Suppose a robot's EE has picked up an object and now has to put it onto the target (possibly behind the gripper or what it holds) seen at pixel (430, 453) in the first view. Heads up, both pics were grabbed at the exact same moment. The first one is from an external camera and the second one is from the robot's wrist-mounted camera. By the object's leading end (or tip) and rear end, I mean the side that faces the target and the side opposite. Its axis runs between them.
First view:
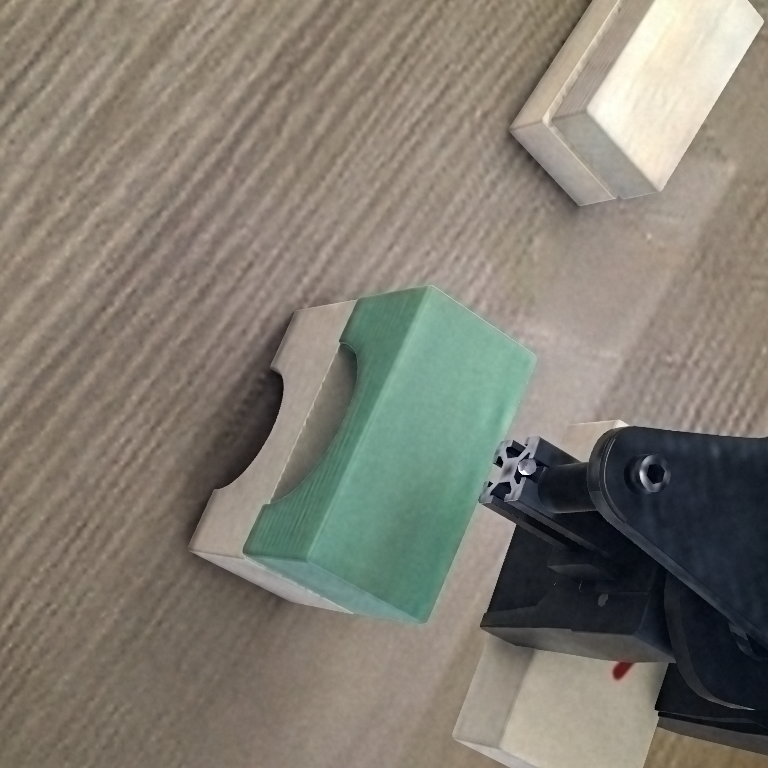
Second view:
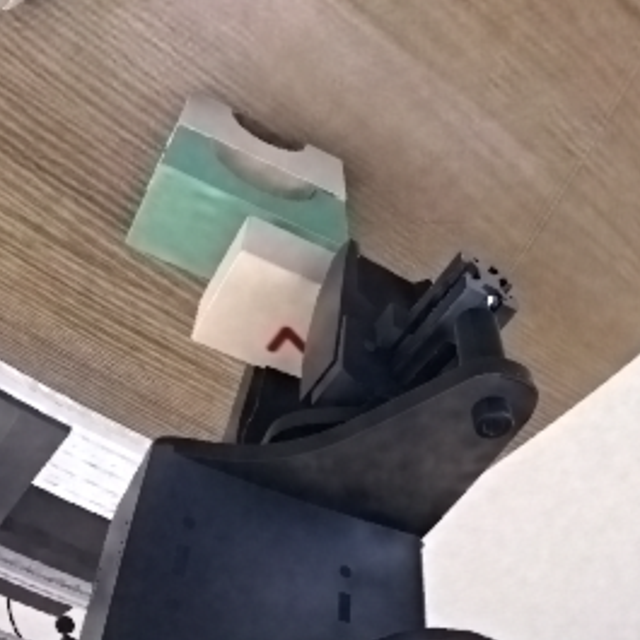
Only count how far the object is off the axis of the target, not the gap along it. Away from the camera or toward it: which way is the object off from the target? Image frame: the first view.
away

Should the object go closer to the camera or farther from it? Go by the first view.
Closer

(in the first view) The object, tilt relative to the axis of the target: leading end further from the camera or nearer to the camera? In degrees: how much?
1.3° further

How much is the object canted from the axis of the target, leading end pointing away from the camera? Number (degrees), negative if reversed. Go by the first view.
1.3

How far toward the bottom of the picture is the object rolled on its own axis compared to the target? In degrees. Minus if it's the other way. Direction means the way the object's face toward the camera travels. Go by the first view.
0.4

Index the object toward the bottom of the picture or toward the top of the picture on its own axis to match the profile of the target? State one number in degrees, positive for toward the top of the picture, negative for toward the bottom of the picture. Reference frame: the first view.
0.4

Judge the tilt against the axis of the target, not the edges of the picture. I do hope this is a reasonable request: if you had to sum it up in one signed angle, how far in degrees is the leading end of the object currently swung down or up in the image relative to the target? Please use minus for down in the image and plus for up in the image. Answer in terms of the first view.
-2.9°

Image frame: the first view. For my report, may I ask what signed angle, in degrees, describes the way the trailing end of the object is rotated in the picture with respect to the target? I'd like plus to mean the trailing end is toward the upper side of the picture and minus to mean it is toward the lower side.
+2.9°
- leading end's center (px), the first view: [570, 609]
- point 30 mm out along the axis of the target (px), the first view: [520, 455]
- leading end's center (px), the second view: [335, 306]
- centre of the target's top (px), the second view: [235, 247]
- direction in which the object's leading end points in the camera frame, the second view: [-0.05, -0.54, 0.84]
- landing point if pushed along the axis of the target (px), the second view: [329, 229]
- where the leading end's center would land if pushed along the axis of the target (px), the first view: [458, 591]
